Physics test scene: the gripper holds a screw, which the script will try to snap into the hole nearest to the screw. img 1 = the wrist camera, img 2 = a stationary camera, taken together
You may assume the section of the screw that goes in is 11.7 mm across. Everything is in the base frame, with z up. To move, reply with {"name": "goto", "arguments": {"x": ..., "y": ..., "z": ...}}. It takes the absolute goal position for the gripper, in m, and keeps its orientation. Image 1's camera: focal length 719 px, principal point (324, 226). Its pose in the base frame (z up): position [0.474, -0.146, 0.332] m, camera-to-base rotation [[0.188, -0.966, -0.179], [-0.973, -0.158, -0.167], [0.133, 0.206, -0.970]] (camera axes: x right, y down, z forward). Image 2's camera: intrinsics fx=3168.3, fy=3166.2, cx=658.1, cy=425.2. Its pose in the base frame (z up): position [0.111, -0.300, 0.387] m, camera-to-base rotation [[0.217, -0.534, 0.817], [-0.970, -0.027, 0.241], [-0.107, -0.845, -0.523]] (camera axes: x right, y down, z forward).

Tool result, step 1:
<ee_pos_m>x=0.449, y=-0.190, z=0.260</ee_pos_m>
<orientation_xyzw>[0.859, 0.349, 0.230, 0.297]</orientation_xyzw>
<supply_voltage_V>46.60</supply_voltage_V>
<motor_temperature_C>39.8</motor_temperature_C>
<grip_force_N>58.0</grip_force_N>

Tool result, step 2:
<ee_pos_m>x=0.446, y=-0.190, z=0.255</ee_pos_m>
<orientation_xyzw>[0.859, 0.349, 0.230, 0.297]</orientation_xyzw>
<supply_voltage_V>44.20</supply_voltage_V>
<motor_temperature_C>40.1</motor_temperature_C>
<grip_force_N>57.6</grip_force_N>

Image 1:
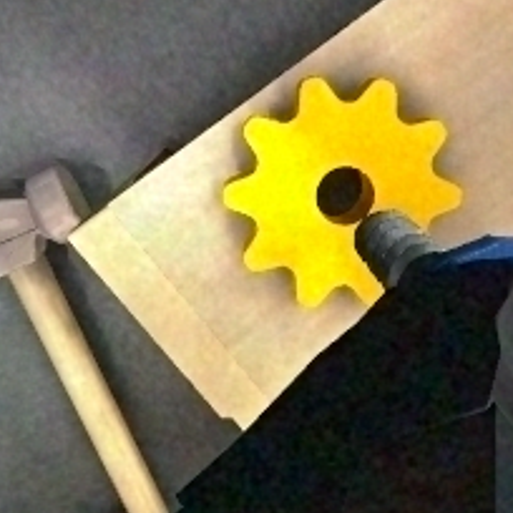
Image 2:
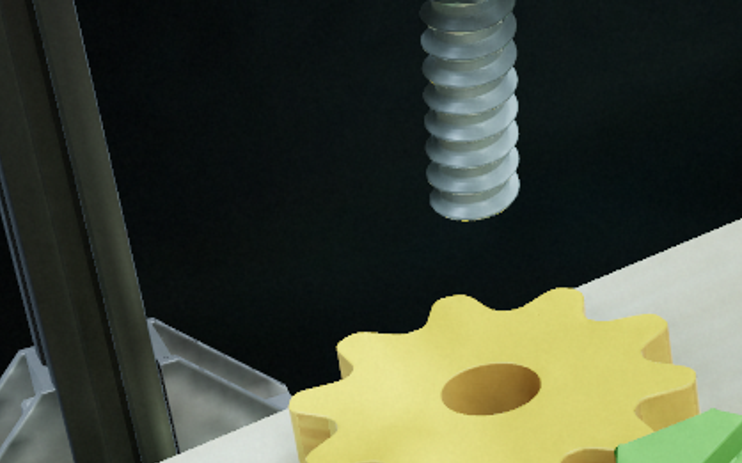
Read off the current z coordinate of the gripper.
0.255

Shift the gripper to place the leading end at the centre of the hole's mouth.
{"name": "goto", "arguments": {"x": 0.448, "y": -0.188, "z": 0.226}}

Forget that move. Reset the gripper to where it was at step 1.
{"name": "goto", "arguments": {"x": 0.449, "y": -0.190, "z": 0.260}}

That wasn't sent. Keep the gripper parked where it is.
{"name": "goto", "arguments": {"x": 0.446, "y": -0.190, "z": 0.255}}
